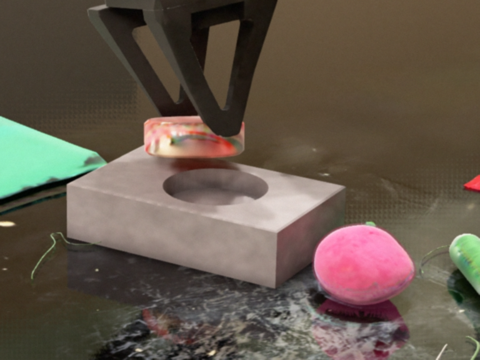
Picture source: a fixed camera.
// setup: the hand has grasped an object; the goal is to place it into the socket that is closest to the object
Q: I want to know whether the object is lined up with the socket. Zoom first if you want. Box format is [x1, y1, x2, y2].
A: [70, 30, 350, 310]
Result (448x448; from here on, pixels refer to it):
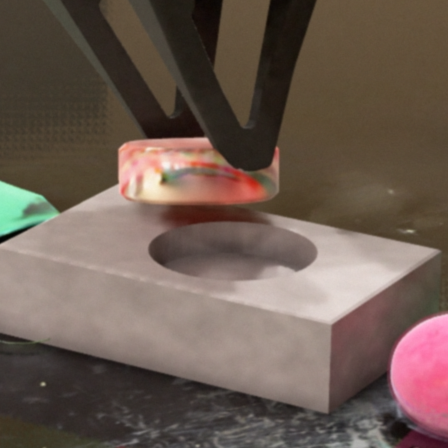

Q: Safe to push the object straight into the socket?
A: Not yet. Tilt the object's tail end 13.9° toward the camera, pivoting on its lower end. Shift the object 11.4 mm right and 23.6 mm toward the camera. Then guide it straight in.

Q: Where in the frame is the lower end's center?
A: [198, 197]

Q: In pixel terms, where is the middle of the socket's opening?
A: [232, 250]

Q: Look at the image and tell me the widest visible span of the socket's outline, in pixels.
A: 169 px

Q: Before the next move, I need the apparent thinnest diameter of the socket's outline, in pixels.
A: 59 px

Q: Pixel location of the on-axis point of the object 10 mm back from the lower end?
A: [198, 167]

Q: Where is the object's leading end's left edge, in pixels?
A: [120, 198]

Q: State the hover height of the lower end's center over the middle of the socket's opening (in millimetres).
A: 9.3 mm

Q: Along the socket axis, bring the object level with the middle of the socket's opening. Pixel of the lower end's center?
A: [198, 224]
